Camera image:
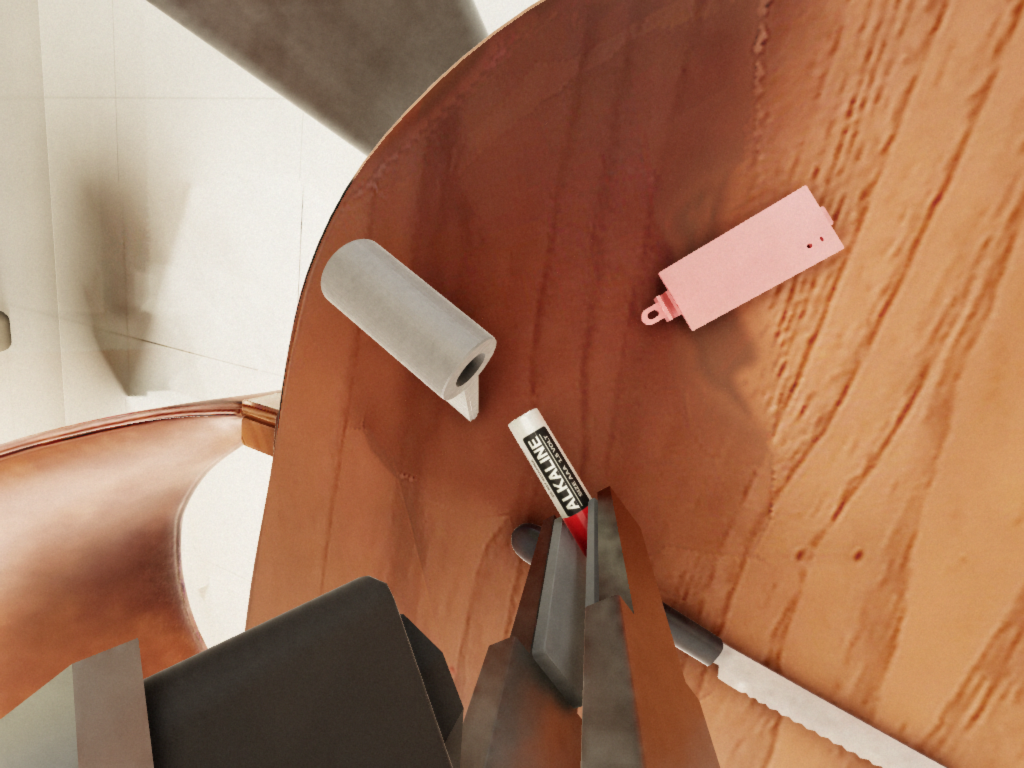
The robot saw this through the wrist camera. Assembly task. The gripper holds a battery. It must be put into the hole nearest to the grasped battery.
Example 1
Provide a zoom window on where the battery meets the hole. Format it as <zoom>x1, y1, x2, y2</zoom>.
<zoom>380, 310, 660, 590</zoom>
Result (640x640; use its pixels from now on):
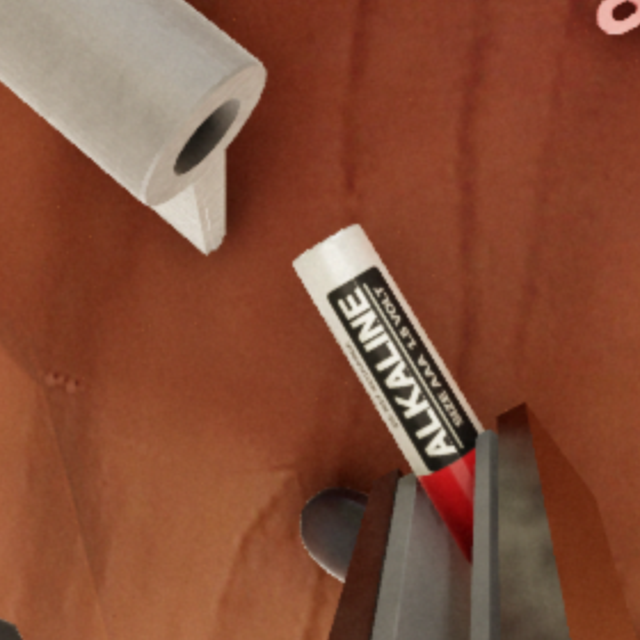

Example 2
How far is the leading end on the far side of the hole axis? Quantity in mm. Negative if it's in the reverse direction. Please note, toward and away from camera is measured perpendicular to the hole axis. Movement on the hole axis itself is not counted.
2.9

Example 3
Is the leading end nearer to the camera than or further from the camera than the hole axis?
further

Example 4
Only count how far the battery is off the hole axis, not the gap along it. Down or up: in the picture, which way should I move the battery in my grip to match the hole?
up

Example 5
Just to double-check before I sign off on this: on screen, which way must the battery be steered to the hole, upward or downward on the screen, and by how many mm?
Upward, 0.8 mm

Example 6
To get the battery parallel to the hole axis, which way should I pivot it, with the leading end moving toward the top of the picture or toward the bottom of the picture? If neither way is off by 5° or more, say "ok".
down

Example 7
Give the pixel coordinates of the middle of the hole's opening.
(207, 137)

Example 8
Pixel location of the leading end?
(324, 241)

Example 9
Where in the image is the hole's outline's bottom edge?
(175, 175)

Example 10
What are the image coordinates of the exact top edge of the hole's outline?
(239, 99)

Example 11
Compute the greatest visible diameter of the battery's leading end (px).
78

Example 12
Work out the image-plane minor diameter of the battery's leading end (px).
5

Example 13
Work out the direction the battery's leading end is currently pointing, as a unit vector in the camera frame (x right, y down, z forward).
[-0.51, -0.85, 0.15]

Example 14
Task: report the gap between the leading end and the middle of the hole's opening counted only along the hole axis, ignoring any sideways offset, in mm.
20.5

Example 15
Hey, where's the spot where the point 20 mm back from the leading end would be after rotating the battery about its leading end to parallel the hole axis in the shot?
(443, 341)

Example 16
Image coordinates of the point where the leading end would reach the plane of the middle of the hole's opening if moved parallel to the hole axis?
(208, 145)
